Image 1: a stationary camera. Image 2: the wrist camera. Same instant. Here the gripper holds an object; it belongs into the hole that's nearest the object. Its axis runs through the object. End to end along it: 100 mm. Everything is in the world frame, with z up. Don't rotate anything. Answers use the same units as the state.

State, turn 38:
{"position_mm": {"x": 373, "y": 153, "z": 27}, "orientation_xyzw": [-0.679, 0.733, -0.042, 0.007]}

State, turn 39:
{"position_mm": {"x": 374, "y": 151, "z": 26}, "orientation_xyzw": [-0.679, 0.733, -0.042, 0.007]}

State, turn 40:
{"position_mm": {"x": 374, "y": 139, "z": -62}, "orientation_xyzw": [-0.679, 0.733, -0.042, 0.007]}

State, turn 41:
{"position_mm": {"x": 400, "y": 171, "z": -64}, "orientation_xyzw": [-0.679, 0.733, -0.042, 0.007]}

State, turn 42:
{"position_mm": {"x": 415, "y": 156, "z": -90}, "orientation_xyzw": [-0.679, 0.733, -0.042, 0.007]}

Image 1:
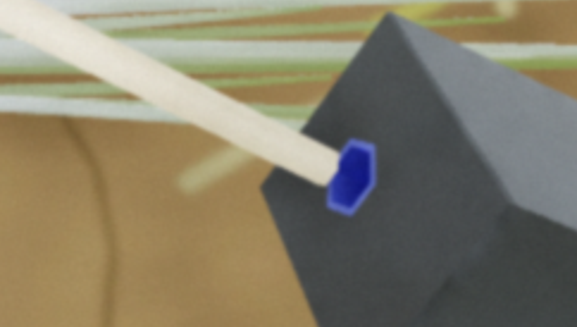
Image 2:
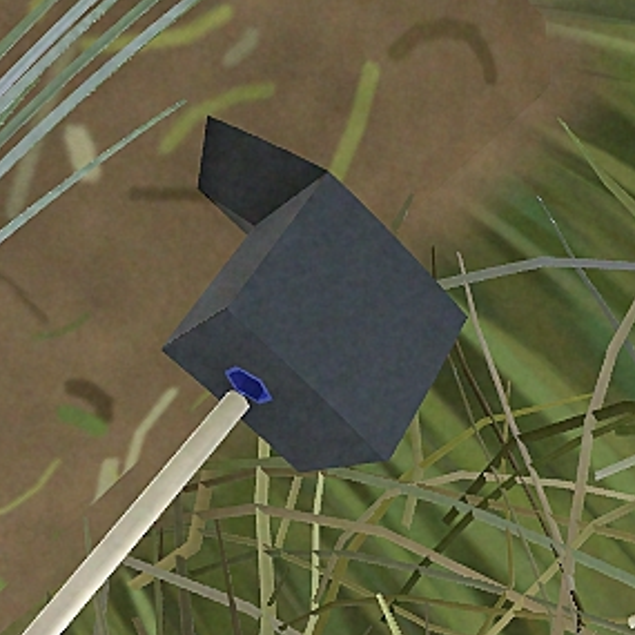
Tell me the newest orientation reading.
[-0.679, 0.733, -0.042, 0.007]
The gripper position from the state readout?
{"x": 415, "y": 156, "z": -90}
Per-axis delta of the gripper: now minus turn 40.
{"x": 41, "y": 17, "z": -28}
